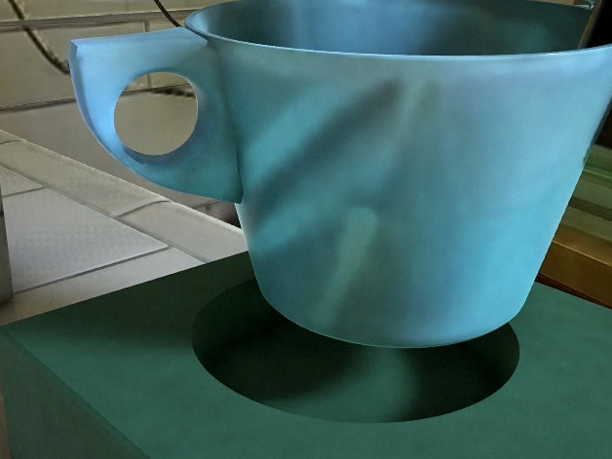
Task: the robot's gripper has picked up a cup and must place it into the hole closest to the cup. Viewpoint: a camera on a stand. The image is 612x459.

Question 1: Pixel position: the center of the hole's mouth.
[353, 329]

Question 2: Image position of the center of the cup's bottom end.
[389, 282]

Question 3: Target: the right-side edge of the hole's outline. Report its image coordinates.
[518, 340]

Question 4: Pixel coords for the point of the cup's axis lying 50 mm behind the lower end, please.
[400, 86]

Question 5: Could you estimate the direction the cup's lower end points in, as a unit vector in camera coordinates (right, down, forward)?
[-0.01, 0.92, 0.39]

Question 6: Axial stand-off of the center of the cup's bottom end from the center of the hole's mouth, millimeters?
6.8 mm

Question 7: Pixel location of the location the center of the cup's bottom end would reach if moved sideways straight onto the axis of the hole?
[354, 304]

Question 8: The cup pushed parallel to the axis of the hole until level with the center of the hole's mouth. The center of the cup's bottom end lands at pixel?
[388, 307]

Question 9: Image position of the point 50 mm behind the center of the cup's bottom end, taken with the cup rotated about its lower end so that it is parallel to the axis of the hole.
[402, 85]

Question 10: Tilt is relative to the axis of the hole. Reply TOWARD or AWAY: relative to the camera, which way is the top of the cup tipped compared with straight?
TOWARD

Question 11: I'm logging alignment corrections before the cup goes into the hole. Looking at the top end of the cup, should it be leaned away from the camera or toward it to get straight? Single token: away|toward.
away

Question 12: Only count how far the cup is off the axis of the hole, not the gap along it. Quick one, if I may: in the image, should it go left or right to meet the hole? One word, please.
left

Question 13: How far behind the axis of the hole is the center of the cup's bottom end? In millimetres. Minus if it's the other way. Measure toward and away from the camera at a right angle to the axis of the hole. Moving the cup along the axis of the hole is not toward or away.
13.5

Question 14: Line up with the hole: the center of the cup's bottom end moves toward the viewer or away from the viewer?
Toward
